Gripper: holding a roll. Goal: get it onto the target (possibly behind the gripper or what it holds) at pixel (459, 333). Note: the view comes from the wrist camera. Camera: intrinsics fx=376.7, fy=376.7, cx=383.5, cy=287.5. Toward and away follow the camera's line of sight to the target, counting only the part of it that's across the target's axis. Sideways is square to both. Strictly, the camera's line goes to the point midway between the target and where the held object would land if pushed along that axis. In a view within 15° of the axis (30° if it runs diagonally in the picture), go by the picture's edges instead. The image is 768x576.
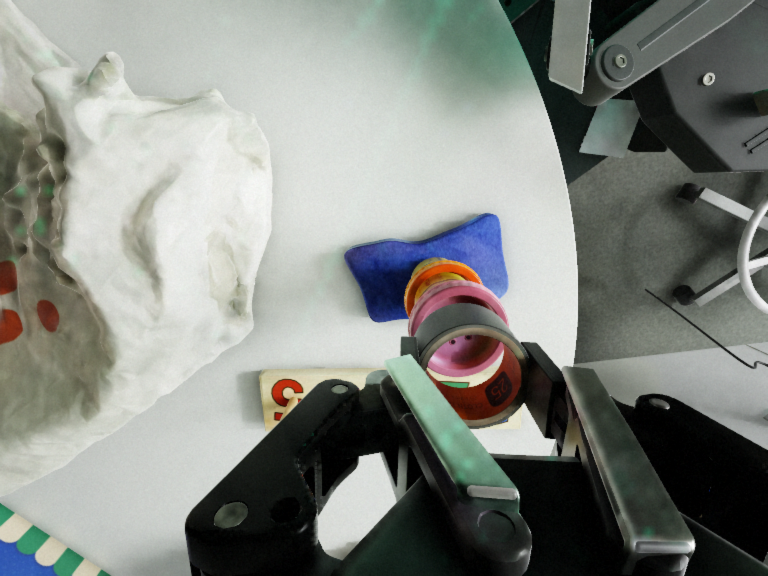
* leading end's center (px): [462, 350]
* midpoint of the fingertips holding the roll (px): [465, 357]
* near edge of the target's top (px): [440, 290]
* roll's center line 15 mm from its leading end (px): [468, 365]
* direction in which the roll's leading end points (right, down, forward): [0.03, -0.26, 0.96]
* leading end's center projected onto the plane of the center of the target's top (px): [455, 335]
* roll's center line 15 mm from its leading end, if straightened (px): [468, 366]

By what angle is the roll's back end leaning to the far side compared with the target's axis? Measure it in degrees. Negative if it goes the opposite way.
-1

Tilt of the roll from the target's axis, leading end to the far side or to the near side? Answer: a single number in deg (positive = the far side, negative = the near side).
1
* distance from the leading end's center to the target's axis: 0.0023 m
